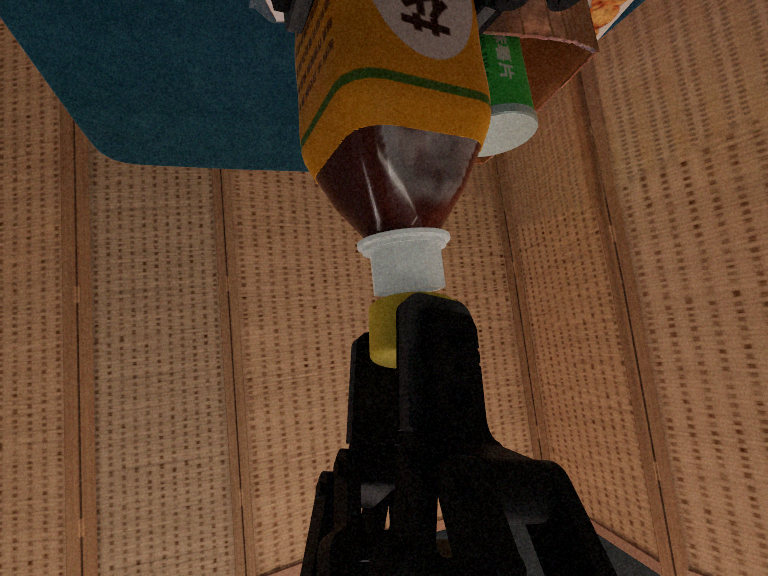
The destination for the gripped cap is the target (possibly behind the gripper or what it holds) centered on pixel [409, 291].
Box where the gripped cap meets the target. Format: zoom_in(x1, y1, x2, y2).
zoom_in(360, 240, 500, 380)
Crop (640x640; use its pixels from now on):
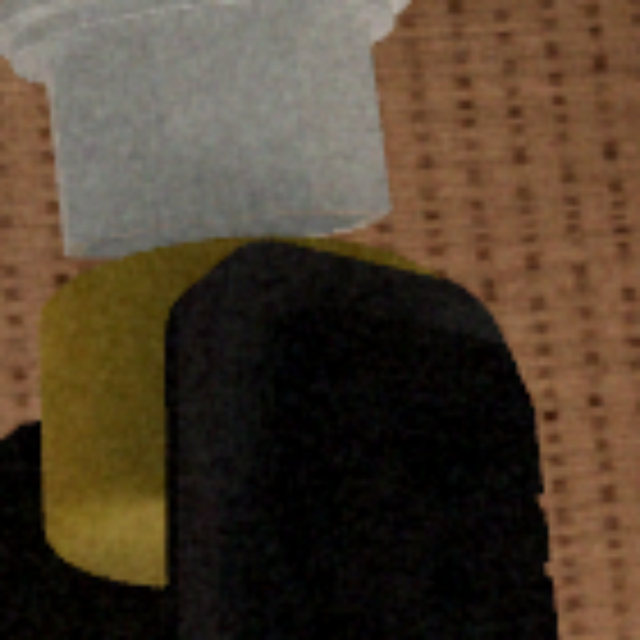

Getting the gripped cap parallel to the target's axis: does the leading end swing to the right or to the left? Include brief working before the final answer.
Leading end at [242, 317]
10 mm back along its center line: [250, 444]
If it were straight, that would be at [258, 450]
The difference has a component of 6.9 px to the left
At about 13.51 px/mm, that's 6.9 / 13.51 = 0.5 mm
Its back end leans asin(0.5 / 10) = 3° that way, so its leading end points to the right
Final answer: left

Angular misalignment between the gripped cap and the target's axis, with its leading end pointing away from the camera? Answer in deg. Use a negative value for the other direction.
18

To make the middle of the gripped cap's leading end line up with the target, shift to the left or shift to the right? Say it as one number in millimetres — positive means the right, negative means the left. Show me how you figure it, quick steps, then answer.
Leading end at [242, 317], target at [224, 236]
Gap along the axis ≈ 6.3 mm
Pushed straight on, it lands at [233, 235]
Its miss has a component of 9.2 px to the right
Scale that way ≈ 13.18 px/mm
Offset = 9.2 / 13.18 = 0.7 mm
Final answer: -0.7

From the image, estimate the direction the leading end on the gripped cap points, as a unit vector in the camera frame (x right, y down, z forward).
[-0.03, -0.91, 0.42]

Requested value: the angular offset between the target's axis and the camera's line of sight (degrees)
84

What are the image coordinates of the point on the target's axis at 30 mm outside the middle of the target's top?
[270, 636]
